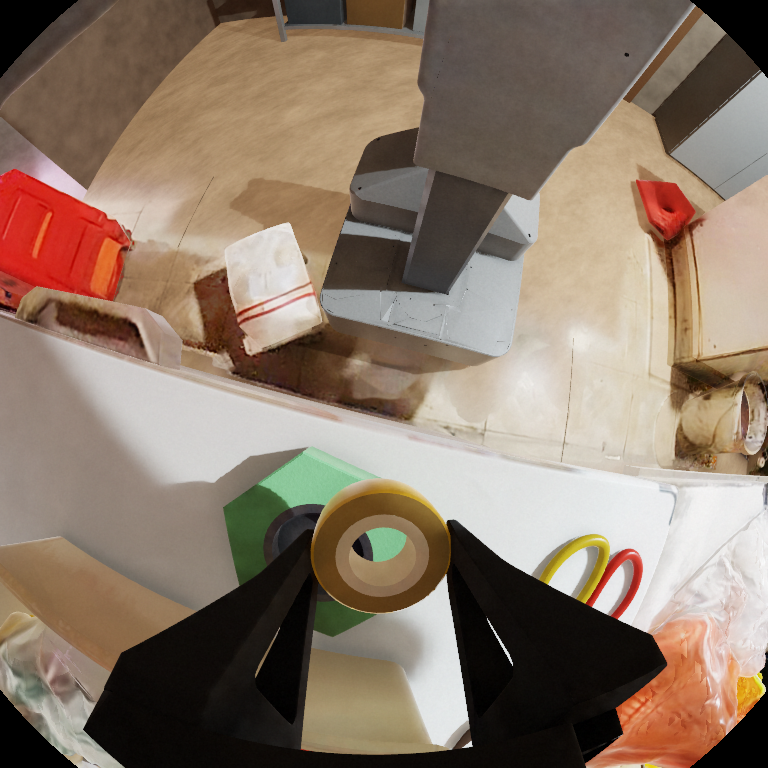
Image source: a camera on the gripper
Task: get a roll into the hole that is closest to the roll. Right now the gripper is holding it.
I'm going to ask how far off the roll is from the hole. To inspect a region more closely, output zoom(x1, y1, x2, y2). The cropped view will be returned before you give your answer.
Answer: zoom(120, 270, 520, 670)
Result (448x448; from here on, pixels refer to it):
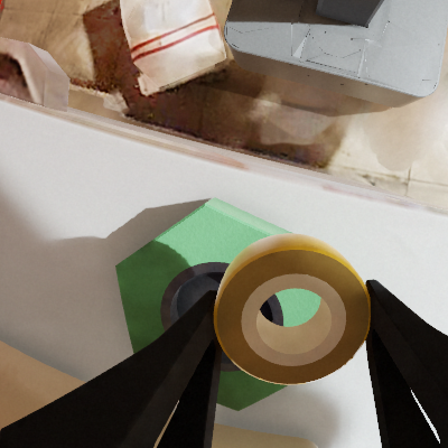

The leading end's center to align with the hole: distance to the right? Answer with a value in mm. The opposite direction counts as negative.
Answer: -22.5

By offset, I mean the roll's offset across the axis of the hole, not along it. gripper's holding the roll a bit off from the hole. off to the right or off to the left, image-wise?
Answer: to the right

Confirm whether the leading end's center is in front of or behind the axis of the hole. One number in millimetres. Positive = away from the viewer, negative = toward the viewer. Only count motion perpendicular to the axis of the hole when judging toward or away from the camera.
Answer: -31.6

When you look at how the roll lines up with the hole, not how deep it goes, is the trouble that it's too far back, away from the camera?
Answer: No

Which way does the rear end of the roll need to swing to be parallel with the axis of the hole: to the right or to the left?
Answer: Left
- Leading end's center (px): x=289, y=298
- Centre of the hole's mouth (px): x=220, y=320
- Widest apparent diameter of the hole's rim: 105 px
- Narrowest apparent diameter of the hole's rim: 89 px
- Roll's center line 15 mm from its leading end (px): x=293, y=317
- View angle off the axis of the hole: 27°
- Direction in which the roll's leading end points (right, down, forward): [-0.09, 0.08, 0.99]
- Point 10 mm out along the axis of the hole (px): x=217, y=330
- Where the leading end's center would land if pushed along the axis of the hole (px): x=287, y=264
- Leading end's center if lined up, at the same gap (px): x=204, y=365
